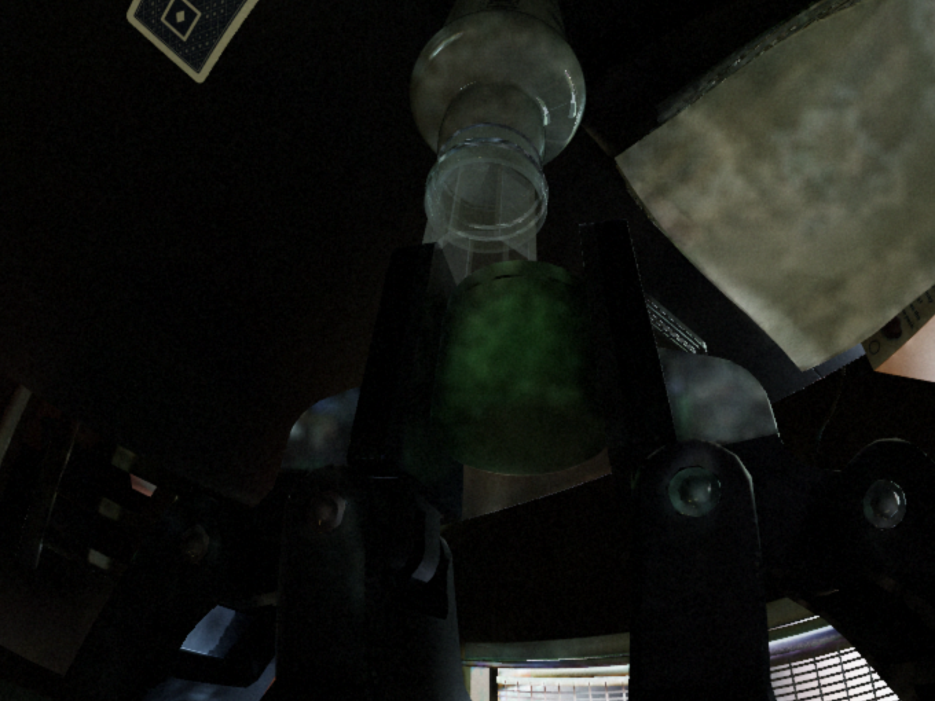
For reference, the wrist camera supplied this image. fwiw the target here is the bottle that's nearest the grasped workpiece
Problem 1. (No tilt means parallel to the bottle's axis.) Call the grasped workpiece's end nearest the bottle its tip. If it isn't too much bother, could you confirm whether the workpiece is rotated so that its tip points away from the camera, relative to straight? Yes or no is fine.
Yes
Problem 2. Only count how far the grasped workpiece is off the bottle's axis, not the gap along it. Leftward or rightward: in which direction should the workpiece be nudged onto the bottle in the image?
Leftward
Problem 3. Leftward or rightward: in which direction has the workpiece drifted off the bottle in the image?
Rightward
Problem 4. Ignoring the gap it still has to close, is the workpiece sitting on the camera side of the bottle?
No
